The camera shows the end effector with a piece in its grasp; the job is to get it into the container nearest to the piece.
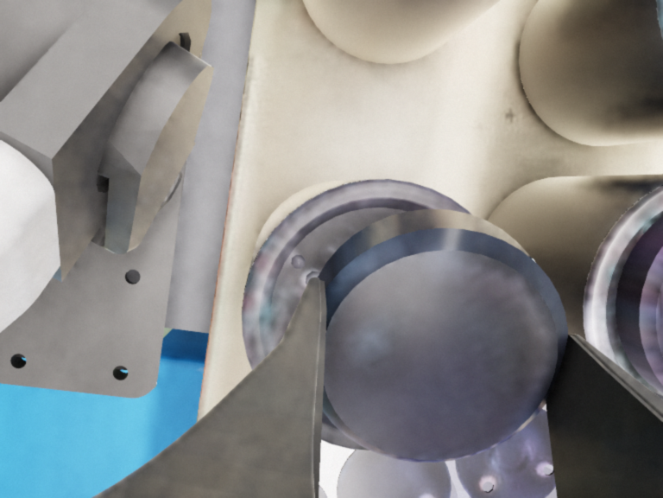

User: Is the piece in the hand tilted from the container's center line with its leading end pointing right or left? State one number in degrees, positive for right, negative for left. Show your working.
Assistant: Leading end at (426, 324)
10 mm back along its center line: (433, 344)
If it were straight, that would be at (437, 334)
The difference has a component of 3.3 px left
At about 4.3 px/mm, that's 3.3 / 4.3 = 0.8 mm
Its rear end leans asin(0.8 / 10) = 5° that way, so its leading end points right
Answer: 5
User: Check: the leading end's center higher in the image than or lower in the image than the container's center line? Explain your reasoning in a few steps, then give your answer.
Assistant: Leading end at (426, 324), container at (381, 319)
Gap along the axis ≈ 11.0 mm
Pushed straight in, it lands at (415, 315)
Its miss has a component of 3.3 px toward the top of the picture
Scale that way ≈ 3.79 px/mm
Offset = 3.3 / 3.79 = 0.9 mm
Answer: Higher
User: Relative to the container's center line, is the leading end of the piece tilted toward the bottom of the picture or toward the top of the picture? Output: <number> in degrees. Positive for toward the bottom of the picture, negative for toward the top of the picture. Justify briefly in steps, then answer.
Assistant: Leading end at (426, 324)
10 mm back along its center line: (433, 344)
If it were straight, that would be at (437, 334)
The difference has a component of 10.1 px toward the bottom of the picture
At about 4.3 px/mm, that's 10.1 / 4.3 = 2.3 mm
Its rear end leans asin(2.3 / 10) = 13° that way, so its leading end points toward the top of the picture
Answer: -13
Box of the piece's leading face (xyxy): [306, 209, 545, 426]
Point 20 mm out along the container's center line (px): (397, 338)
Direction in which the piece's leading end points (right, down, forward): [-0.02, -0.34, 0.94]
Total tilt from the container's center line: 14 degrees
